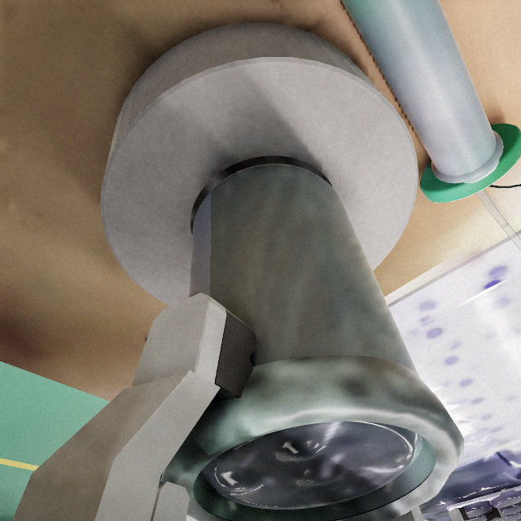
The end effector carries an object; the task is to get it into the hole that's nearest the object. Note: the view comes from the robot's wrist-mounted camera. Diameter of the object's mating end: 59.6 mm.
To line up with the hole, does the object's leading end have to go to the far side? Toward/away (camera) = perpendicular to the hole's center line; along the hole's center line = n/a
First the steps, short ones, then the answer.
Leading end at (269, 229), hole at (265, 222)
Gap along the axis ≈ 6.0 mm
Pushed straight in, it lands at (267, 219)
Its miss has a component of 2.6 px to the near side
Scale that way ≈ 1.92 px/mm
Offset = 2.6 / 1.92 = 1.4 mm
Final answer: Yes
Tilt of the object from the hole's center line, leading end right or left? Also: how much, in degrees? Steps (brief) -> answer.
Leading end at (269, 229)
50 mm back along its center line: (286, 326)
If it were straight, that would be at (295, 330)
The difference has a component of 7.4 px left
At about 3.27 px/mm, that's 7.4 / 3.27 = 2.3 mm
Its back end leans asin(2.3 / 50) = 3° that way, so its leading end points right
Final answer: Right, 3 degrees
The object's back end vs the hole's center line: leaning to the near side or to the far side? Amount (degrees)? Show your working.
If it were straight, the object would be seen about 40° from end-on
It's seen about 37° from end-on
Its back end leans 40 - 37 = 3° to the near side, so its leading end points to the far side
Final answer: Near side, 3 degrees
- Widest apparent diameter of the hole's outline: 150 px
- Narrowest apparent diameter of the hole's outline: 117 px
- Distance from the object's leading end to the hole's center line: 1.6 mm
